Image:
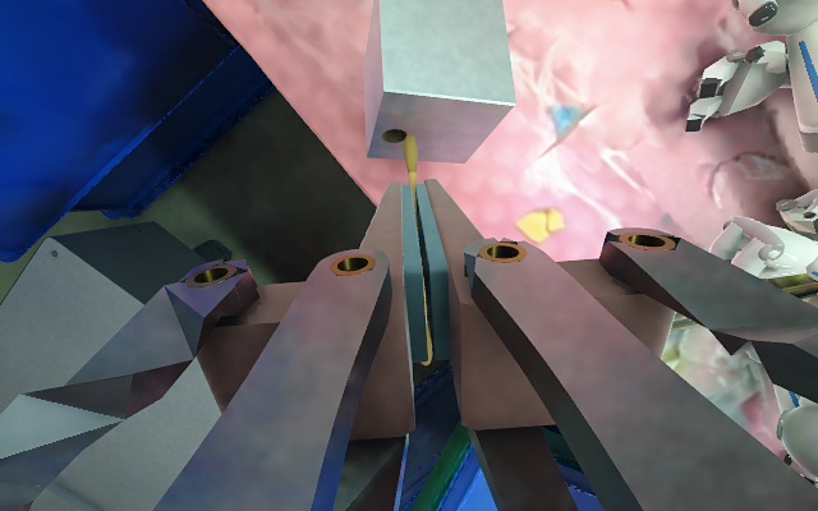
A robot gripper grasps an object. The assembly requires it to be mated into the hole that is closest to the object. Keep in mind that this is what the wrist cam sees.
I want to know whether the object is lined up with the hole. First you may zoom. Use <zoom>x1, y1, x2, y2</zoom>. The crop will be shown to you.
<zoom>340, 90, 470, 220</zoom>
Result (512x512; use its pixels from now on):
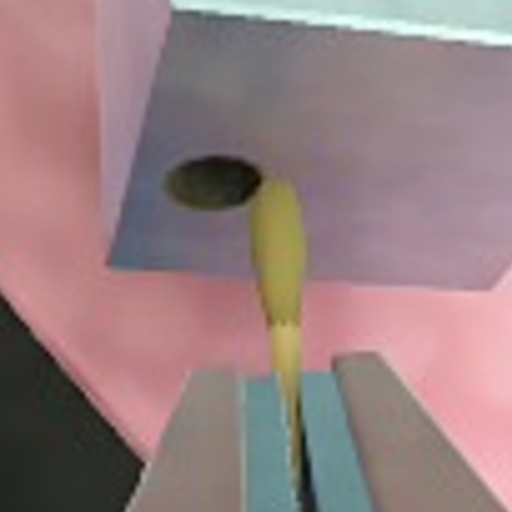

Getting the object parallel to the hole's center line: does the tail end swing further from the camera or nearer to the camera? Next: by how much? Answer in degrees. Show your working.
Leading end at x=272, y=180
20 mm back along its center line: x=289, y=403
If it were straight, that would be at x=286, y=394
The difference has a component of 11.1 px further from the camera
At about 4.48 px/mm, that's 11.1 / 4.48 = 2.5 mm
Its tail end leans asin(2.5 / 20) = 7° that way, so its leading end points nearer to the camera
So: nearer, 7°

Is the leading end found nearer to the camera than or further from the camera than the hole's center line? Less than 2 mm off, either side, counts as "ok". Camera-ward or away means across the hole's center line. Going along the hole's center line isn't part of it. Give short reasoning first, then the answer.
Leading end at x=272, y=180, hole at x=215, y=183
Gap along the axis ≈ 1.8 mm
Pushed straight in, it lands at x=271, y=161
Its miss has a component of 18.7 px nearer to the camera
Scale that way ≈ 6.19 px/mm
Offset = 18.7 / 6.19 = 3.0 mm
So: nearer
